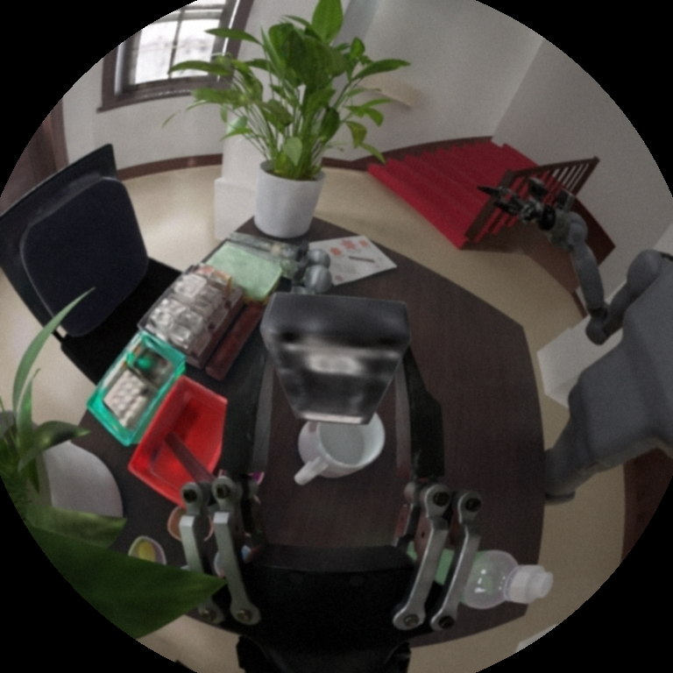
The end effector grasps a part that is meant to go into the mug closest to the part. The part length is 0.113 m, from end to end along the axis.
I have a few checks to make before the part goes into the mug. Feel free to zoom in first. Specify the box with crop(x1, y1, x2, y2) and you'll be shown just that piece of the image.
crop(160, 220, 580, 640)
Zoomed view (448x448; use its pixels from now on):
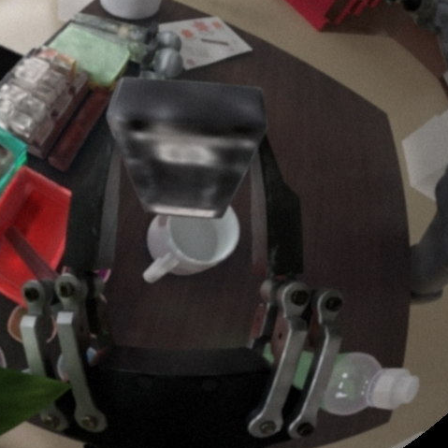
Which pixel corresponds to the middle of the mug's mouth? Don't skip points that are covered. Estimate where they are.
(204, 226)
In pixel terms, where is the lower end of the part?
(184, 206)
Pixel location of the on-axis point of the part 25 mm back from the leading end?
(185, 193)
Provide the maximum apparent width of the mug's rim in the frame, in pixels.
70 px
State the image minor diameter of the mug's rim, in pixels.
65 px
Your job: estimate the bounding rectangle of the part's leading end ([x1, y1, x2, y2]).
[145, 190, 222, 220]
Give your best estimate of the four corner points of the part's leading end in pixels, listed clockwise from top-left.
(149, 190), (222, 197), (221, 220), (145, 213)
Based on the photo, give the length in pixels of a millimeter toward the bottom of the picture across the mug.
0.9
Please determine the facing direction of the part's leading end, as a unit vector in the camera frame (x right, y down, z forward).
[-0.02, 0.58, 0.82]
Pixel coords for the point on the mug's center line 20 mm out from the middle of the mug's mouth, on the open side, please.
(211, 222)
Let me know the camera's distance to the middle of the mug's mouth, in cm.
29.3 cm
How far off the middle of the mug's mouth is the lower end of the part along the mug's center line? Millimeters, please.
Hard to tell at this size: about 89 to 120 mm. A closer look would settle it.
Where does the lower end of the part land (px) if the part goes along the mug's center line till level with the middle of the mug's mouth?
(158, 231)
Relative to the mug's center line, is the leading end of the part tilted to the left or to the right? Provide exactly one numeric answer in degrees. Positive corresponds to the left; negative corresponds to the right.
-16
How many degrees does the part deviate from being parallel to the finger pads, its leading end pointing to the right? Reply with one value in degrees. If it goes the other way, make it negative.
0
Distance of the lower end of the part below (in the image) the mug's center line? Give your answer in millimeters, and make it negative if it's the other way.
9
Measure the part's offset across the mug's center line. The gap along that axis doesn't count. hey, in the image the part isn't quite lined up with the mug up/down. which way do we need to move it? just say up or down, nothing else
up
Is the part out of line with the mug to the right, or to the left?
left
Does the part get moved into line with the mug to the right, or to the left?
right
